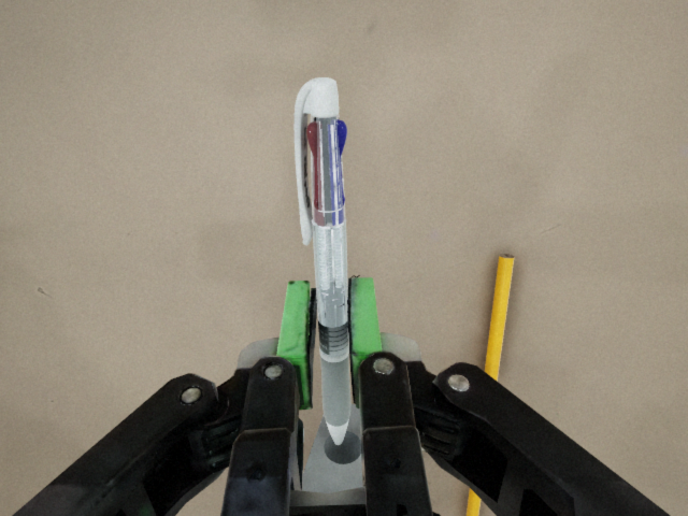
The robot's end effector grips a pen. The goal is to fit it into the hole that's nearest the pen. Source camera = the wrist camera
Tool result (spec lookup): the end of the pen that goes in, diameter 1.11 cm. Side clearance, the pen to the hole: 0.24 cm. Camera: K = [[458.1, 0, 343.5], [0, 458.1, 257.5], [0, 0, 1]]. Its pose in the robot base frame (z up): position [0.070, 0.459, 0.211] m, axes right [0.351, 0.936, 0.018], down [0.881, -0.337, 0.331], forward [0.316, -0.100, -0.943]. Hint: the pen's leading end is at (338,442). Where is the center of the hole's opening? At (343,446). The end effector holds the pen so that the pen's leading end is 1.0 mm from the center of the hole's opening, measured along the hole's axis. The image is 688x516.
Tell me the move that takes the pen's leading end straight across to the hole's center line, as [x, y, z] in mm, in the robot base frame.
[1.0, 1.8, 1.6]

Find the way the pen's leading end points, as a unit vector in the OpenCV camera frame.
[0.02, 0.85, 0.52]

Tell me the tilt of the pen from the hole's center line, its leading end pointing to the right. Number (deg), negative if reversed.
1

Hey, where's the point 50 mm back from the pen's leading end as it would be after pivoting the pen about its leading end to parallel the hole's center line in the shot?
(336,352)

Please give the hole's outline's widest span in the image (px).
38 px

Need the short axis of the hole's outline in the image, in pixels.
33 px

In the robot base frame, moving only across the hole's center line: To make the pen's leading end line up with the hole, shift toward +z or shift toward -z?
+z

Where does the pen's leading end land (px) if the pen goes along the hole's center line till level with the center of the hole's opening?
(338,443)

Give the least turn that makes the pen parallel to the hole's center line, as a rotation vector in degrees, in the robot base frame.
[0, 0, -1]

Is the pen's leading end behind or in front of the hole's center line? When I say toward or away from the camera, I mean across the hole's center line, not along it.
Behind

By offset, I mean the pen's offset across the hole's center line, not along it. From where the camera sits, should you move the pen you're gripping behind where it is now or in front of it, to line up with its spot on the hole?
In front

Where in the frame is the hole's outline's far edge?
(342,430)

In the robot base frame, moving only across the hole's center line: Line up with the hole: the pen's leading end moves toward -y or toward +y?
+y

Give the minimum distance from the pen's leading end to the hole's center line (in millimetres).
2.6 mm
